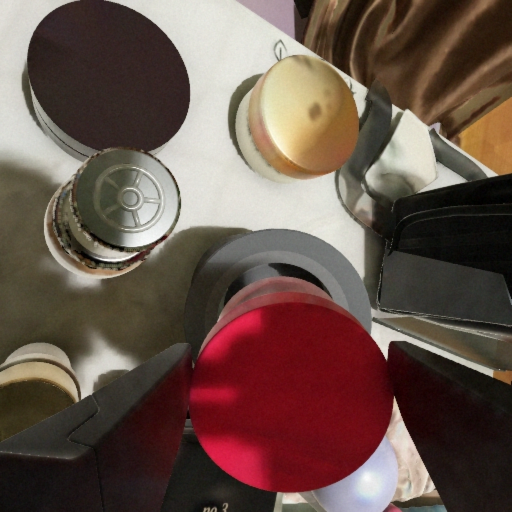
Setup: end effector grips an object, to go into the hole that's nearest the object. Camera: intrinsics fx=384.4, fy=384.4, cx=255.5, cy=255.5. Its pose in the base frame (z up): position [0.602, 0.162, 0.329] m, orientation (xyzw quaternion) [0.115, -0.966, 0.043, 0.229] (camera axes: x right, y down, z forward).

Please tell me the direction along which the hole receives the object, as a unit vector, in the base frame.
[-0.44, -0.21, -0.87]

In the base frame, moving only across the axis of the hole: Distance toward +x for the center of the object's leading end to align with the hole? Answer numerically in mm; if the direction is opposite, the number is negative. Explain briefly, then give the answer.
Move to the right ≈ -0.7 mm, along [-0.86, -0.20, 0.48]
Move toward the bottom of the picture ≈ -0.1 mm, along [-0.27, 0.96, -0.09]
x: -0.7 × -0.86 + -0.1 × -0.27 = 0.6 mm
=> 0.6

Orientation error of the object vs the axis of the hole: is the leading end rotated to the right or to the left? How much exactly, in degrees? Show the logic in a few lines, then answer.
Leading end at (280, 339)
30 mm back along its center line: (286, 378)
If it were straight, that would be at (284, 368)
The difference has a component of 2.9 px to the right
At about 3.37 px/mm, that's 2.9 / 3.37 = 0.9 mm
Its tail end leans asin(0.9 / 30) = 2° that way, so its leading end points to the left
=> 2 degrees left

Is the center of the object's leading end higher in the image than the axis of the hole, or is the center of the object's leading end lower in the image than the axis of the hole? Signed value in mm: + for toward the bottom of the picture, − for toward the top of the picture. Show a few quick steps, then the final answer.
Leading end at (280, 339), hole at (277, 323)
Gap along the axis ≈ 24.8 mm
Pushed straight in, it lands at (278, 323)
Its miss has a component of 0.2 px toward the bottom of the picture
Scale that way ≈ 2.24 px/mm
Offset = 0.2 / 2.24 = 0.1 mm
=> 0.1

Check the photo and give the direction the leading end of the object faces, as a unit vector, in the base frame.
[-0.38, -0.30, -0.87]

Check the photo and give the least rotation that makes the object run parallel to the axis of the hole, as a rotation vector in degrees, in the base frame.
[4, 3, -3]

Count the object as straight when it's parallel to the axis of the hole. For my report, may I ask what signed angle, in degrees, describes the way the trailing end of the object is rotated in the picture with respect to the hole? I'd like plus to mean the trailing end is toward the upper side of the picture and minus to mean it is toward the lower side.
-6°
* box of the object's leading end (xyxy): [215, 275, 346, 399]
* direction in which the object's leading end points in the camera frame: [0.00, -0.17, 0.99]
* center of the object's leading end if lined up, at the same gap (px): (278, 339)
